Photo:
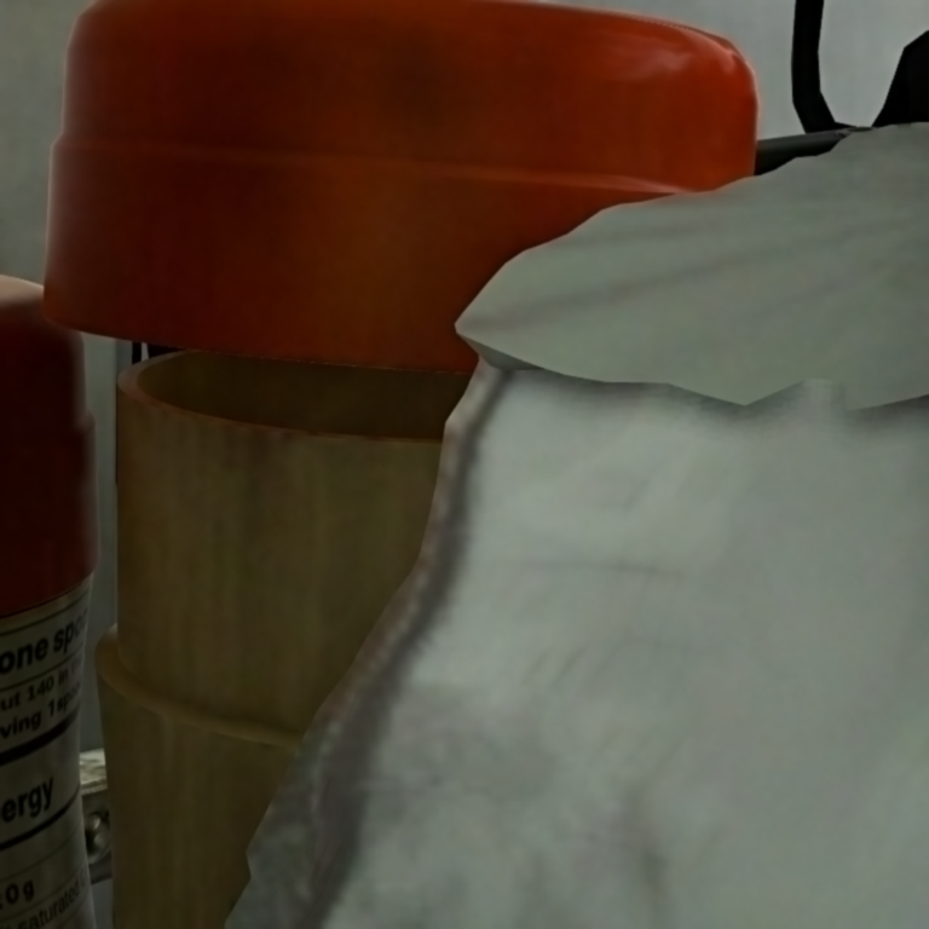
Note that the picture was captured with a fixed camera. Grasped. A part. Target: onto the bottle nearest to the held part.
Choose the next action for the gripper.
Tilt the part's top 2° to the left and 4° nearer to the camera, pivoting on its leading end. Move the part 4.4 mm to the right and 4.7 mm further from the camera. Then guide it straight on.
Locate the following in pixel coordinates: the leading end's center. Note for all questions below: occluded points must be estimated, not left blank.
(397, 340)
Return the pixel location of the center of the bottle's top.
(436, 382)
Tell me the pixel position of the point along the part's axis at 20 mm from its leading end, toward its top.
(410, 152)
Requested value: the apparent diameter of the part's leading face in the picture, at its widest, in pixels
706
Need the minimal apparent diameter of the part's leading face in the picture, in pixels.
54
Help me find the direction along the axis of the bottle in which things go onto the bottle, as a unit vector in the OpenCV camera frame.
[-0.04, 0.98, 0.20]
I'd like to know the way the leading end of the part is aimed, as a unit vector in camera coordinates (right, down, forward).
[-0.07, 0.99, 0.13]
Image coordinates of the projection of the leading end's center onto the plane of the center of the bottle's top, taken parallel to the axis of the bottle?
(395, 388)
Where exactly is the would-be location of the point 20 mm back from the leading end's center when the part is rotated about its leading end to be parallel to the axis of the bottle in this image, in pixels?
(403, 152)
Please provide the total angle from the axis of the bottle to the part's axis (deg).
5
